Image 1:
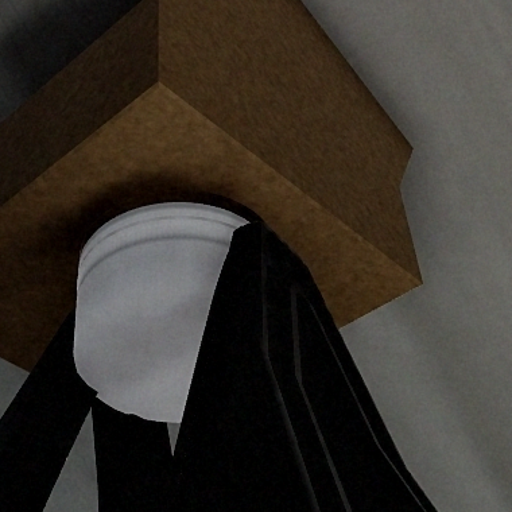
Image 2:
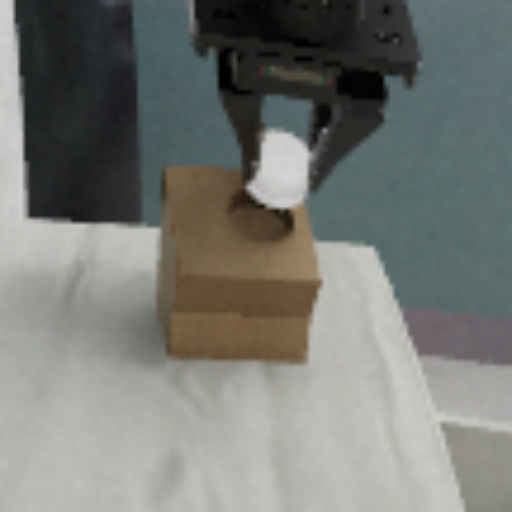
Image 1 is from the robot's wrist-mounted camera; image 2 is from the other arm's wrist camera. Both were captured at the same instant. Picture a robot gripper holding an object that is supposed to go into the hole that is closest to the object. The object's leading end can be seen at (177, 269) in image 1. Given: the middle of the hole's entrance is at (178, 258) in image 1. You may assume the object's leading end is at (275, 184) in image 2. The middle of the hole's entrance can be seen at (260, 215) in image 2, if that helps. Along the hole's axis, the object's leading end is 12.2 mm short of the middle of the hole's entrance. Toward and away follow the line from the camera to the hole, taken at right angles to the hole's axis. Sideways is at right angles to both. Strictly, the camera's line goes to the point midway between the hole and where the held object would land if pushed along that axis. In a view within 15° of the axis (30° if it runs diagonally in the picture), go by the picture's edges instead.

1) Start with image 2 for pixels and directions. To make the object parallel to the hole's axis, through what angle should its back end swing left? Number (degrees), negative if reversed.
0
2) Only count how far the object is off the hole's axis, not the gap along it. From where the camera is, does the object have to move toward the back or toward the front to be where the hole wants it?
front
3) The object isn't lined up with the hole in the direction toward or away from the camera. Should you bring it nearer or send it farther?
Nearer
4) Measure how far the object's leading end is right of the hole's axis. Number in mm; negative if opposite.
5
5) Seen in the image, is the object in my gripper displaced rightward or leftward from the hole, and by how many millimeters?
Rightward, 5 mm
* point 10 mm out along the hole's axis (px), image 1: (179, 302)
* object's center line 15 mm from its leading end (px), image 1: (179, 343)
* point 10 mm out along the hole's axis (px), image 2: (263, 200)
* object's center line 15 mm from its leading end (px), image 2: (279, 160)
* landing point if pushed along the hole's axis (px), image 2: (271, 202)
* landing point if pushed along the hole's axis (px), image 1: (176, 215)
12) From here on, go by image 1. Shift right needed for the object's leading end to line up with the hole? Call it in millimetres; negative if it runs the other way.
0
